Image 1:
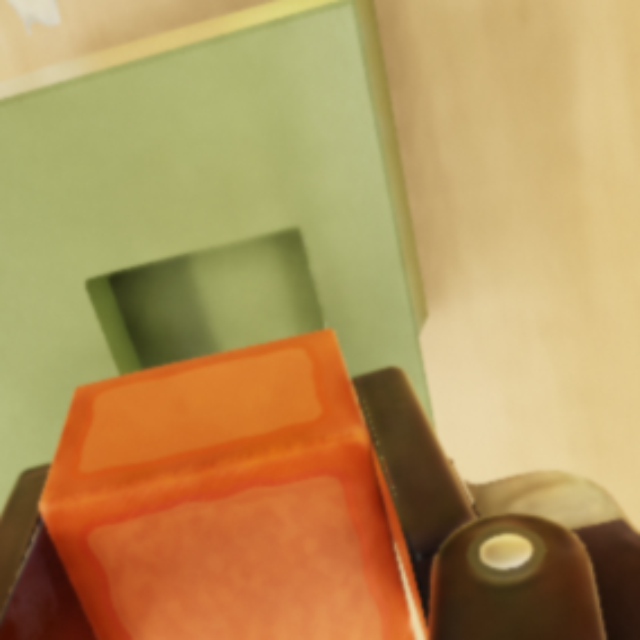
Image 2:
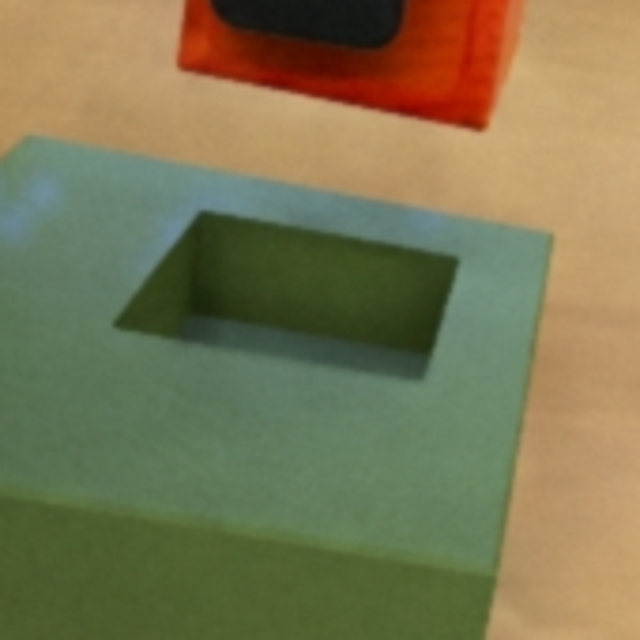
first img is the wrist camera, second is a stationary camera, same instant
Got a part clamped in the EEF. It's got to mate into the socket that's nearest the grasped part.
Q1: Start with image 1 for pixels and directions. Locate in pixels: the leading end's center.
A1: [237, 466]
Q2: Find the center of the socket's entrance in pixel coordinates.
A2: [222, 352]
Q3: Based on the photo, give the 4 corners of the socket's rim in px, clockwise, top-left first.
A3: [82, 280], [300, 220], [348, 417], [155, 466]
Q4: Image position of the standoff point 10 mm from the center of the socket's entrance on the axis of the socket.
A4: [222, 376]
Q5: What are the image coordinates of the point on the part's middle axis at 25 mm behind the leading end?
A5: [241, 576]
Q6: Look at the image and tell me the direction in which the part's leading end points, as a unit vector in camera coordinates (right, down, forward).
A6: [-0.07, -0.48, 0.87]
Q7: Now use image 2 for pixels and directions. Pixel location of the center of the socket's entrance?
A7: [301, 289]
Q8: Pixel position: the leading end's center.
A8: [361, 59]
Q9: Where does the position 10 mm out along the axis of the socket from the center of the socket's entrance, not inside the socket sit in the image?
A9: [310, 224]
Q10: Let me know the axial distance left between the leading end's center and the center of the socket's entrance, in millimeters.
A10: 34.2 mm
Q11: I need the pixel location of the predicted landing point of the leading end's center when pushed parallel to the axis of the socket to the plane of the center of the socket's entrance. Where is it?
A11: [328, 289]
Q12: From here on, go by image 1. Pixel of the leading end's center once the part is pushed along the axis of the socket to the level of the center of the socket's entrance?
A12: [235, 367]
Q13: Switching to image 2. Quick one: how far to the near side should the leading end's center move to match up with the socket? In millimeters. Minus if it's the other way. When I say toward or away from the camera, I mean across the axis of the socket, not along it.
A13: 0.9
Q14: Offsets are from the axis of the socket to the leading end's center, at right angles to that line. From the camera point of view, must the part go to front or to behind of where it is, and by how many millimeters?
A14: To front, 0.9 mm
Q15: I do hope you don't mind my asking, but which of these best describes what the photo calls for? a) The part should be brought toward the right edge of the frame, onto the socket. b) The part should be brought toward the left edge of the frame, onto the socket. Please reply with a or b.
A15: b
